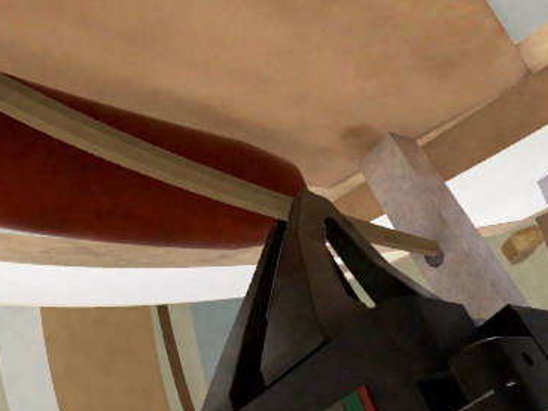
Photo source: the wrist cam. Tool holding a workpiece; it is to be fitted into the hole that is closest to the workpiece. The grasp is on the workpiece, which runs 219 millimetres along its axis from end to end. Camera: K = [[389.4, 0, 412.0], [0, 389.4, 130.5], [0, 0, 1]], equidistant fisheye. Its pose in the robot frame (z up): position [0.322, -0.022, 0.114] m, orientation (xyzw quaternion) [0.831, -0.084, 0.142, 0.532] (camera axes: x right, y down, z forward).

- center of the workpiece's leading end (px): (432, 248)
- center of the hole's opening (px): (434, 256)
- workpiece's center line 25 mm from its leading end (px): (404, 241)
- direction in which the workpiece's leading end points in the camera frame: [0.58, 0.37, 0.73]
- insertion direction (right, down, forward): [0.54, 0.17, 0.82]
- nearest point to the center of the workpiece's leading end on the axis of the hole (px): (424, 258)
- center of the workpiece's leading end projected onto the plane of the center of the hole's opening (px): (442, 246)

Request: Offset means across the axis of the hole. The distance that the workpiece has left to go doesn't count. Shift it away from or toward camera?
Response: Away

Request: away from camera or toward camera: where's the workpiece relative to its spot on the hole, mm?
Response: toward camera, 6.2 mm

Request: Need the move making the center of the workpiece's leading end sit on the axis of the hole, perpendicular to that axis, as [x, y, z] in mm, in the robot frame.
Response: [-5.6, -4.0, 3.2]

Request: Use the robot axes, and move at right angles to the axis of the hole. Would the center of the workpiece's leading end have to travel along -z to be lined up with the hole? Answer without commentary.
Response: no

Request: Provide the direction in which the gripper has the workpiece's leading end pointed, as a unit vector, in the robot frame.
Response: [0.55, -0.81, 0.22]

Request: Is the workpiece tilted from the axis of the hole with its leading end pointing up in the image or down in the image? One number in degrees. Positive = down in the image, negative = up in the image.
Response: +13

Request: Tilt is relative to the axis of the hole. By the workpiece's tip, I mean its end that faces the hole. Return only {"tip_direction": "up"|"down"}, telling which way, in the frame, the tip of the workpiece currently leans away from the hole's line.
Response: {"tip_direction": "down"}
